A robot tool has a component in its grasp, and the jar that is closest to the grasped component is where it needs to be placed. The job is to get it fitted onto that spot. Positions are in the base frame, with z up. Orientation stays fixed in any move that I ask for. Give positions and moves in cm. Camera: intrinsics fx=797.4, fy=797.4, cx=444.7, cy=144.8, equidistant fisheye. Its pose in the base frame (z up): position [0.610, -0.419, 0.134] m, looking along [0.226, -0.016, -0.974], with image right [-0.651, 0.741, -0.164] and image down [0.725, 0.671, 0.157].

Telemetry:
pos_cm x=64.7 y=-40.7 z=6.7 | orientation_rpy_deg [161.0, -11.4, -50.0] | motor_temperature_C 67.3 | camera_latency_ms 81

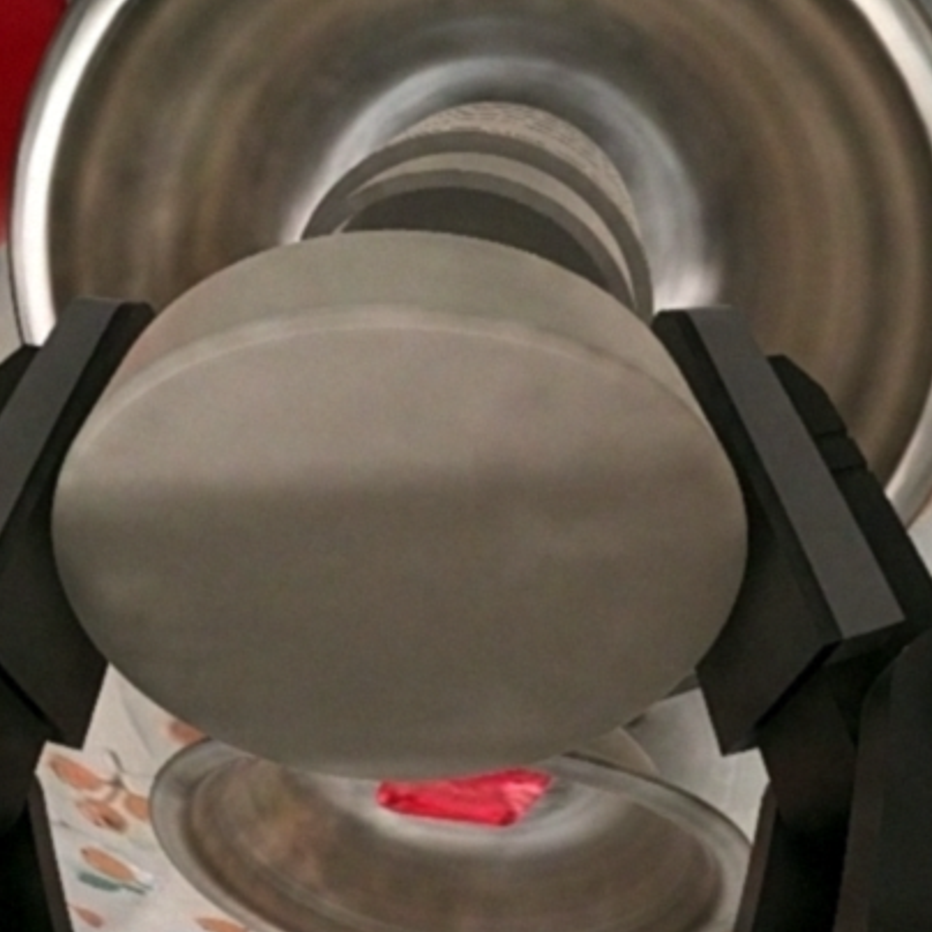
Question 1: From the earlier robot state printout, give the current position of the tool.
x=64.7 y=-40.7 z=6.7
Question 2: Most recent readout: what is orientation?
[161.0, -11.4, -50.0]
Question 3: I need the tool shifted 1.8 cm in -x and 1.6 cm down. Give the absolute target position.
x=62.9 y=-40.7 z=5.1
